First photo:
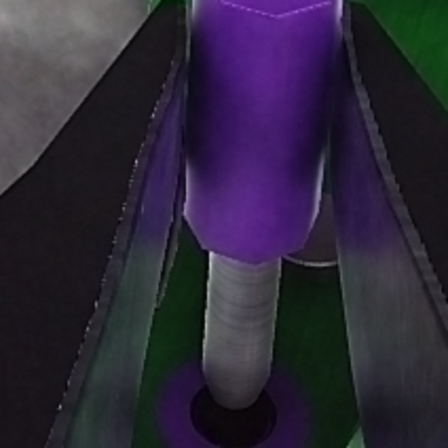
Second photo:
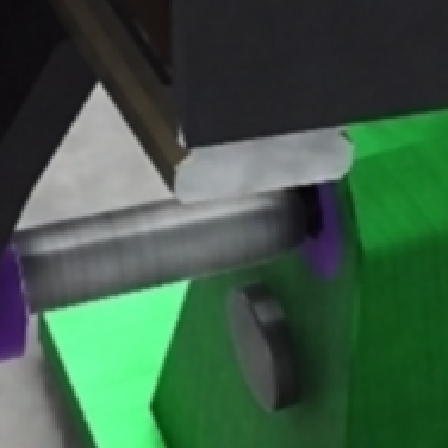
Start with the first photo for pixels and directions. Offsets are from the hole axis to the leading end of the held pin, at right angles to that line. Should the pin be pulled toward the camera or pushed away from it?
pulled

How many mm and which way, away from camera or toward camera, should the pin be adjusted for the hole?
3 mm toward the camera.

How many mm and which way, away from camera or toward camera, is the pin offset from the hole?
3 mm away from the camera.

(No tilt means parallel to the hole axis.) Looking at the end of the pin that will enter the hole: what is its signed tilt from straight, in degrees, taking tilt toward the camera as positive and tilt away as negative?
-6°

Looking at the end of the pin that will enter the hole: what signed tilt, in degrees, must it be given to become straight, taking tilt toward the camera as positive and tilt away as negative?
6°
